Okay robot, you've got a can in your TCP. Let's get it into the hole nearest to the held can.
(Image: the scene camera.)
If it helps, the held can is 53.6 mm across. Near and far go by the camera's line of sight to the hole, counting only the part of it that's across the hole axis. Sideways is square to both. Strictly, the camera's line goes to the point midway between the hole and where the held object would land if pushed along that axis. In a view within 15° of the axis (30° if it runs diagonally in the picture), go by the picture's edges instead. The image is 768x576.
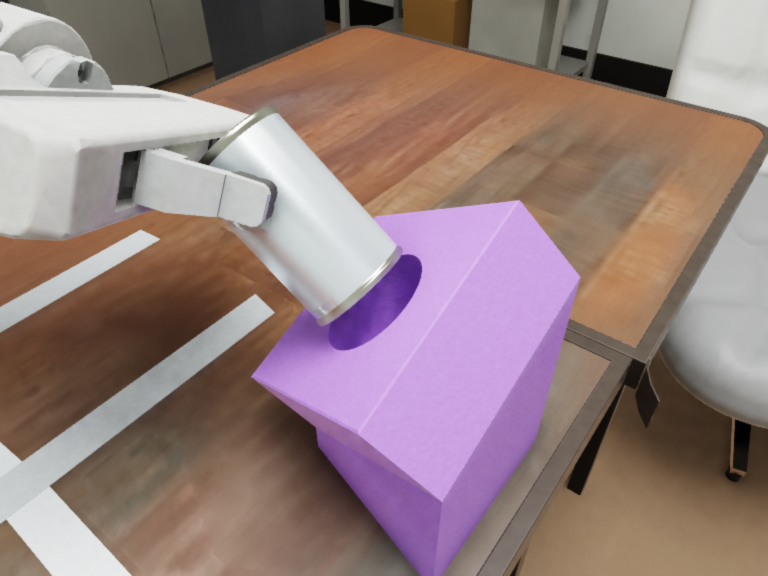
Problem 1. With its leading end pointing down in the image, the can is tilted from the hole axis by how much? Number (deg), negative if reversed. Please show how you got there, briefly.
Leading end at (362, 287)
50 mm back along its center line: (289, 209)
If it were straight, that would be at (286, 215)
The difference has a component of 6.4 px up in the image
At about 2.21 px/mm, that's 6.4 / 2.21 = 2.9 mm
Its tail end leans asin(2.9 / 50) = 3° that way, so its leading end points down in the image
Answer: 3
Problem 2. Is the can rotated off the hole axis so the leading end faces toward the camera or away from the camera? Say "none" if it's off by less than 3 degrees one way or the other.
Toward
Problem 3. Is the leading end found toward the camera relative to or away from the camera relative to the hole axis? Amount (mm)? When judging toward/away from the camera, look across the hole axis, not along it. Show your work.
Leading end at (362, 287), hole at (373, 300)
Gap along the axis ≈ 7.9 mm
Pushed straight in, it lands at (372, 298)
Its miss has a component of 2.2 px away from the camera
Scale that way ≈ 0.88 px/mm
Offset = 2.2 / 0.88 = 2.5 mm
Answer: Away, 2.5 mm
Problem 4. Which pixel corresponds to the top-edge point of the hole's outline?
(416, 256)
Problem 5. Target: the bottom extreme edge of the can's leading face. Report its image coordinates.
(320, 326)
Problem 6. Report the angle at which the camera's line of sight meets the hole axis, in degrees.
65 degrees
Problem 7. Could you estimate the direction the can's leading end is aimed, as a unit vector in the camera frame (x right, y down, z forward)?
[0.67, 0.73, 0.15]
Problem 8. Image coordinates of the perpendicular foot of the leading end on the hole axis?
(362, 290)
